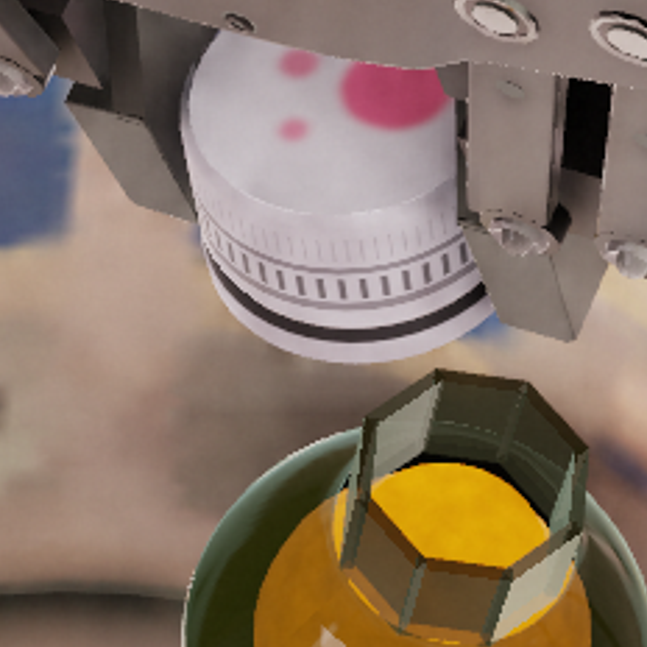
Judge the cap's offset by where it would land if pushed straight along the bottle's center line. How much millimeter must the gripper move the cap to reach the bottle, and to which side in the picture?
15 mm to the right

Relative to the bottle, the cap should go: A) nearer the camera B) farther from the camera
A

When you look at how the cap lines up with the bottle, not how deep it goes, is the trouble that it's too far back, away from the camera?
Yes

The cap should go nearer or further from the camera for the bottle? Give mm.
Nearer, 1 mm.

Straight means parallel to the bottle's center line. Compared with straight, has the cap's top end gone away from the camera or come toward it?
Away

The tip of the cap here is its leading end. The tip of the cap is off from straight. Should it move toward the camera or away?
away

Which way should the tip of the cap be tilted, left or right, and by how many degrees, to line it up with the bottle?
Left, 14 degrees

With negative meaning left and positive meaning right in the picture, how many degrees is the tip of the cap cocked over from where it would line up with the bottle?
14°
